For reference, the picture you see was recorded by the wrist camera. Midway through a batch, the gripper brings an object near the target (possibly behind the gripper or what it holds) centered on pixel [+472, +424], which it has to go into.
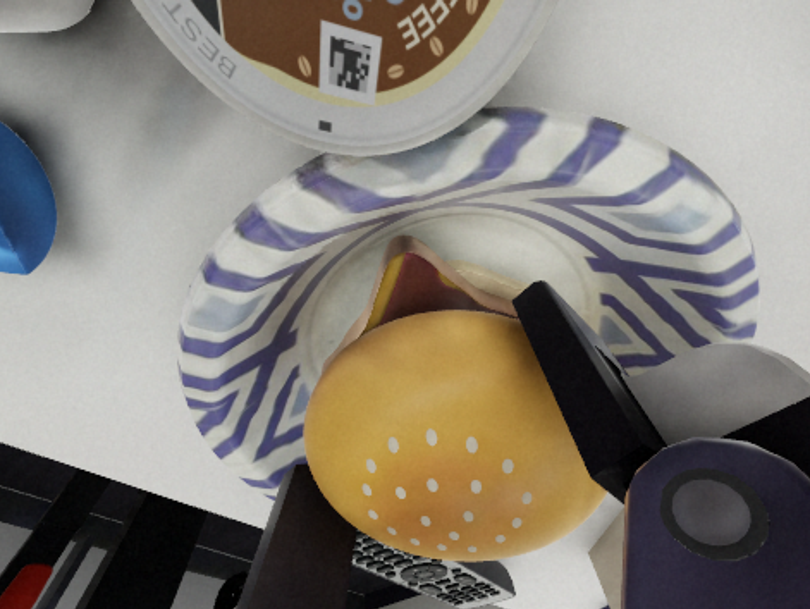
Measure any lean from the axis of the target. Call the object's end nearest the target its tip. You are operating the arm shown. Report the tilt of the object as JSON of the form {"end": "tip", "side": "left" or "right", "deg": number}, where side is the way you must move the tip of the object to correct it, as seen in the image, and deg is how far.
{"end": "tip", "side": "left", "deg": 6}

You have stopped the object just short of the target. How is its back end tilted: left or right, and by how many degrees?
Left, 6°

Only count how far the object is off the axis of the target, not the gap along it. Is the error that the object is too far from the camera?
No

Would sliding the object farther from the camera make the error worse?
No

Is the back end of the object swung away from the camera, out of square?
No

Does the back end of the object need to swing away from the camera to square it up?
Yes
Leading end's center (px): (455, 437)
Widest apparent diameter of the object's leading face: 294 px
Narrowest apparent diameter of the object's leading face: 216 px
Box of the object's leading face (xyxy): [313, 307, 607, 524]
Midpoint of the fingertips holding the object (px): (423, 395)
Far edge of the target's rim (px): (489, 522)
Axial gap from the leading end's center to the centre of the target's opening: 9 mm
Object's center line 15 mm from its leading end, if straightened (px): (466, 497)
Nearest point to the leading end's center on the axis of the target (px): (478, 453)
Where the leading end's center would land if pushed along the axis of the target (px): (450, 408)
